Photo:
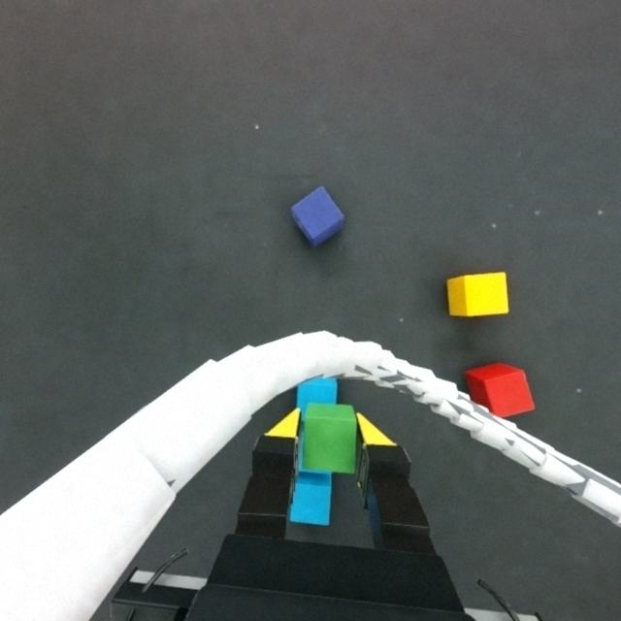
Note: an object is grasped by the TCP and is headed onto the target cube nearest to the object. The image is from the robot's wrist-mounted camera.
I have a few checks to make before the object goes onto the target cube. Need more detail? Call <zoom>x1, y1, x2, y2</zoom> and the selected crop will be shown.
<zoom>270, 360, 380, 470</zoom>
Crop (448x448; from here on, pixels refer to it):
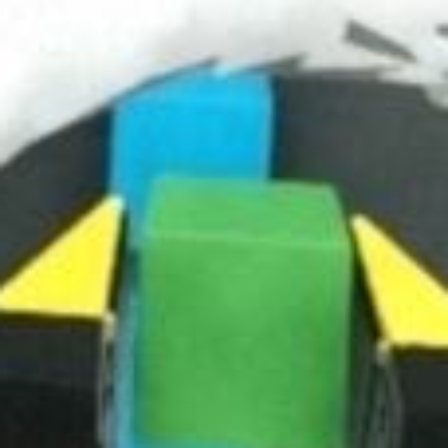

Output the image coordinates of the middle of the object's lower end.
[239, 271]

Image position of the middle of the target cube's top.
[188, 176]

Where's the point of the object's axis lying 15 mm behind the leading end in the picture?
[240, 305]

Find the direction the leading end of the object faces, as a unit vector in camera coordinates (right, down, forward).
[0.06, 0.06, 1.00]

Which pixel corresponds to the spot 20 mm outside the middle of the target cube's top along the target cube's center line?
[184, 216]

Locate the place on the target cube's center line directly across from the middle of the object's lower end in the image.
[182, 231]

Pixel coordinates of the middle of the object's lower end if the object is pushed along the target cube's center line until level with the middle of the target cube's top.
[238, 210]

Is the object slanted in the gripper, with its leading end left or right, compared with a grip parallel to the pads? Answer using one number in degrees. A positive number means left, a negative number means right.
0

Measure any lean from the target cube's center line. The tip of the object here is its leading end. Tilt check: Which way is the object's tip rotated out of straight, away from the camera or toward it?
The tip is rotated 4° away from the camera.

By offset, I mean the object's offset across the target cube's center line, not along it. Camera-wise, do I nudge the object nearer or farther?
nearer

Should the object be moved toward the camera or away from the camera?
toward the camera

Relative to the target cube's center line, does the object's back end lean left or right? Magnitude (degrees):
0°

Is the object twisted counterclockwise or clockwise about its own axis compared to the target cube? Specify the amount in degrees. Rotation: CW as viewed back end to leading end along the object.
1° counterclockwise
